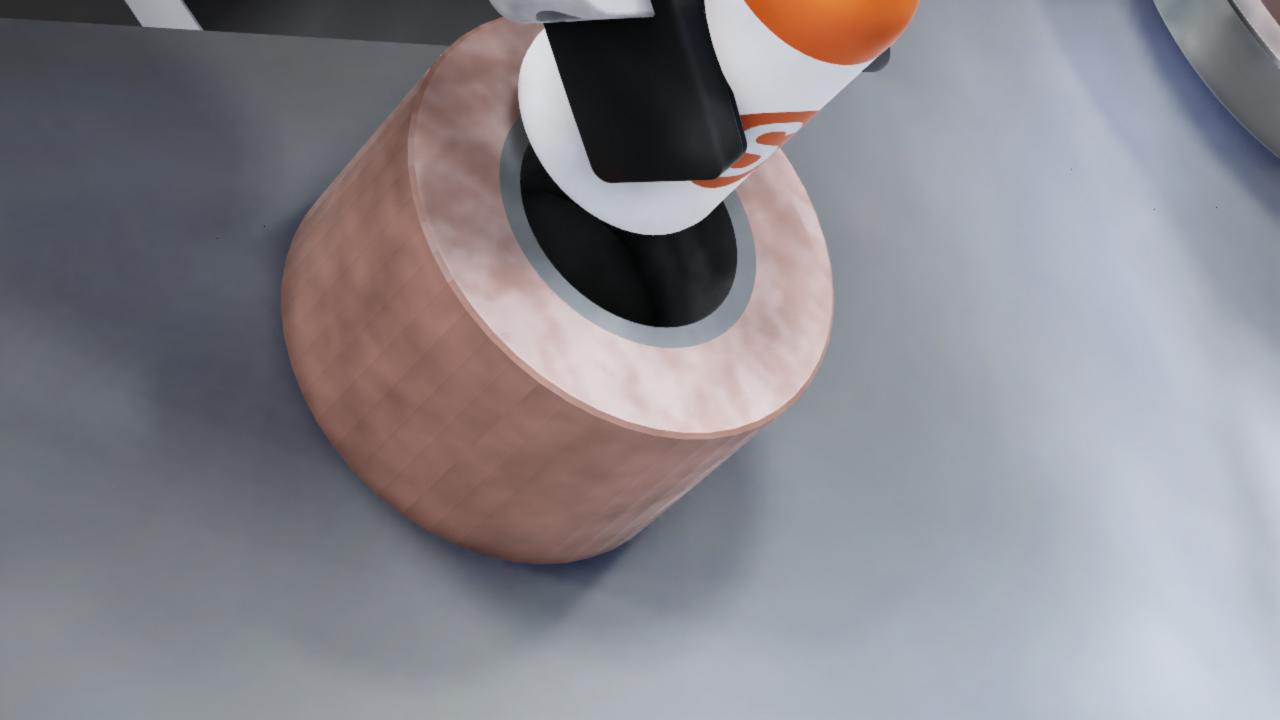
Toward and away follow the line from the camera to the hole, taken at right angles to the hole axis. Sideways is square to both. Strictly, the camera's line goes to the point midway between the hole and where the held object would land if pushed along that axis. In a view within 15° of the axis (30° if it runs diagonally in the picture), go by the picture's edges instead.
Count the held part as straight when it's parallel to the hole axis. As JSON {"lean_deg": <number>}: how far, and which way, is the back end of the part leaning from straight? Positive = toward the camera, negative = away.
{"lean_deg": 2}
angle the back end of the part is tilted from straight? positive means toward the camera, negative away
+2°
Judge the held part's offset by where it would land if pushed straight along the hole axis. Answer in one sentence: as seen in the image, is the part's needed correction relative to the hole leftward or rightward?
Its needed correction is rightward.
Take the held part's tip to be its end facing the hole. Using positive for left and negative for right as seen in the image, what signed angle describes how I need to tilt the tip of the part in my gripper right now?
-4°
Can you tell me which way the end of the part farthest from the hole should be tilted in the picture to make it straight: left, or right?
Left
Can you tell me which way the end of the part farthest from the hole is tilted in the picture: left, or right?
Right
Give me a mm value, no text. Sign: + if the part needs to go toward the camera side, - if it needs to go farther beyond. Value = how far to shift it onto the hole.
7
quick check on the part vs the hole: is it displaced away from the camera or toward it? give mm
away from the camera, 7 mm
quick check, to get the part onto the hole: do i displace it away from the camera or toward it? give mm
toward the camera, 7 mm
